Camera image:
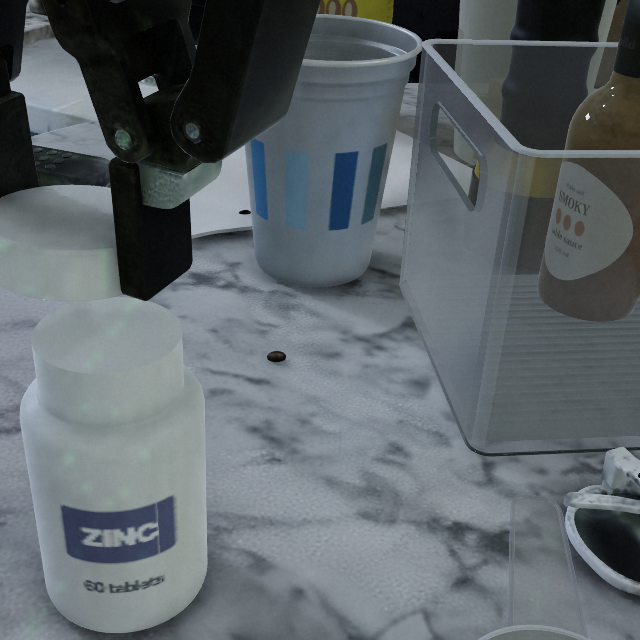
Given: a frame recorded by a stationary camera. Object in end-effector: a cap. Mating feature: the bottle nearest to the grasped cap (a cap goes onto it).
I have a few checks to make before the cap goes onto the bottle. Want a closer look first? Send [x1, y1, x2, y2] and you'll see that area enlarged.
[0, 100, 330, 430]
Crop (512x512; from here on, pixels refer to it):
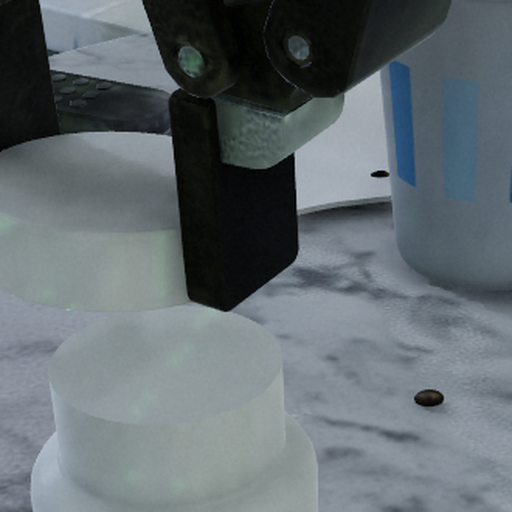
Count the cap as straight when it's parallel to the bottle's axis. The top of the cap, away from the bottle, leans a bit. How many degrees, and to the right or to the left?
3° to the right
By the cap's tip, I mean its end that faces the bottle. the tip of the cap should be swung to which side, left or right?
right
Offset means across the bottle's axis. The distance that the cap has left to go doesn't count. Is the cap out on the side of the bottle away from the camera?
Yes
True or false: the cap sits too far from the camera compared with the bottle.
True
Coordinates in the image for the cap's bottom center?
[118, 251]
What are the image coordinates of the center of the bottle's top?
[167, 360]
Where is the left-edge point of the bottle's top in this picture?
[47, 371]
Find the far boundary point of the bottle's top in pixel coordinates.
[160, 304]
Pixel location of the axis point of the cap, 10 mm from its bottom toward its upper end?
[116, 197]
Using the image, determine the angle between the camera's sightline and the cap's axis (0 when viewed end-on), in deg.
65°
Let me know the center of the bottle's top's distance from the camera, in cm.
25.3 cm
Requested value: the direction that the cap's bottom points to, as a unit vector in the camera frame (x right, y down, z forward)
[-0.09, 0.88, 0.46]
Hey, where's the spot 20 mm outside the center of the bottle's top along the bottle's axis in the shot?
[158, 260]
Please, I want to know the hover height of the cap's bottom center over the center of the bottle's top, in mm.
20.3 mm
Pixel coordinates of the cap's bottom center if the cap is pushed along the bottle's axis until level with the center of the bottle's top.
[129, 352]
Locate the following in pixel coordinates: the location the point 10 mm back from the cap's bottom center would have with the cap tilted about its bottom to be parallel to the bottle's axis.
[113, 198]
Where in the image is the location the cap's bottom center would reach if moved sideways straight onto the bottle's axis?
[158, 258]
